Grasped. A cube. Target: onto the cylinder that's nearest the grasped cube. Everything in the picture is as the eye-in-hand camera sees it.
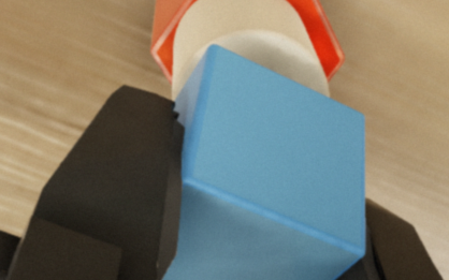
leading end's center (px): (251, 129)
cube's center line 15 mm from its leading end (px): (242, 196)
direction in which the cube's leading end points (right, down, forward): [0.11, -0.72, 0.69]
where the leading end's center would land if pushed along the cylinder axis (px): (246, 105)
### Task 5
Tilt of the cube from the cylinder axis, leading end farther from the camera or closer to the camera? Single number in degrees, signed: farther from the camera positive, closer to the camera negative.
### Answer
-17
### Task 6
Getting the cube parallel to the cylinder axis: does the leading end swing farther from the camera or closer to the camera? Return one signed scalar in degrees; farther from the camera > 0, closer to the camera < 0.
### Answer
17
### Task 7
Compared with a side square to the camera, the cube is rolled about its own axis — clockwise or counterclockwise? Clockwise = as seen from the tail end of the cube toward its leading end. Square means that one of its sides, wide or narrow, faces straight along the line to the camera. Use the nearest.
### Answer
clockwise
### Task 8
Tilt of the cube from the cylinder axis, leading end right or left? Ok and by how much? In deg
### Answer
13° right
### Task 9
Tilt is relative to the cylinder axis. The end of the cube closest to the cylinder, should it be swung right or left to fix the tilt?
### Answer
It should be swung left.
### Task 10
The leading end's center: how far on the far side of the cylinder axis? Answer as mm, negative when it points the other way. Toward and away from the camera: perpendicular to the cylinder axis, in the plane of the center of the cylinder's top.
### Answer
-0.2
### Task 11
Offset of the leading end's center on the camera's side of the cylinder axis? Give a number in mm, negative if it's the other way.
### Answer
0.2
